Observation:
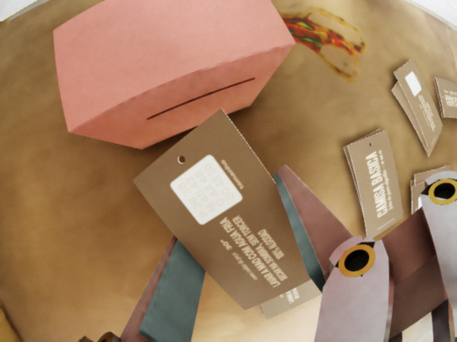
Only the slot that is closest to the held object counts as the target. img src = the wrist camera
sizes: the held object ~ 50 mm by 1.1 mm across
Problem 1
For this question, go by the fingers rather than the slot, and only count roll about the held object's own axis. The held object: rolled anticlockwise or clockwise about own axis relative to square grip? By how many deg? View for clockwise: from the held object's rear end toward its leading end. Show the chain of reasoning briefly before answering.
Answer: Across its leading end, its midline runs from [133, 180] to [221, 108]
Square in the fingers, that would run from [133, 179] to [221, 108]
So it's rolled about 1° clockwise
Final answer: clockwise, 1 degree

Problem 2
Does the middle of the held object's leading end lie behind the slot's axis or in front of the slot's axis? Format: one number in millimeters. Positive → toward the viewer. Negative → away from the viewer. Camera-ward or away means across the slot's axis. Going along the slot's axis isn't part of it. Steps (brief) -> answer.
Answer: Leading end at [172, 146], slot at [201, 96]
Gap along the axis ≈ 16.2 mm
Pushed straight in, it lands at [159, 111]
Its miss has a component of 2.5 px toward the viewer
Scale that way ≈ 0.7 px/mm
Offset = 2.5 / 0.7 = 3.6 mm
Final answer: 3.6

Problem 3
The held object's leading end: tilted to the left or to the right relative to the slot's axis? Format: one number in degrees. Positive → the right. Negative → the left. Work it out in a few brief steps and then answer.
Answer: Leading end at [172, 146]
50 mm back along its center line: [244, 240]
If it were straight, that would be at [219, 255]
The difference has a component of 28.4 px to the right
At about 2.32 px/mm, that's 28.4 / 2.32 = 12.2 mm
Its rear end leans asin(12.2 / 50) = 14° that way, so its leading end points to the left
Final answer: -14

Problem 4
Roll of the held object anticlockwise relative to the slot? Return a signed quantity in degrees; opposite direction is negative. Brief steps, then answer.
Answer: Across its leading end, its midline runs from [133, 180] to [221, 108]
Matched to the slot, that would run from [126, 182] to [222, 110]
So it's rolled about 16° anticlockwise
Final answer: 16

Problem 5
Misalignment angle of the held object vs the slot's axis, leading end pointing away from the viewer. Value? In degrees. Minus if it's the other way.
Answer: -2
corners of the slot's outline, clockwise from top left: [145, 119], [256, 76], [254, 79], [147, 120]
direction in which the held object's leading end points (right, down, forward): [-0.59, -0.80, -0.10]
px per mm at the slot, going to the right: 2.3
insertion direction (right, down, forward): [-0.38, -0.92, -0.06]
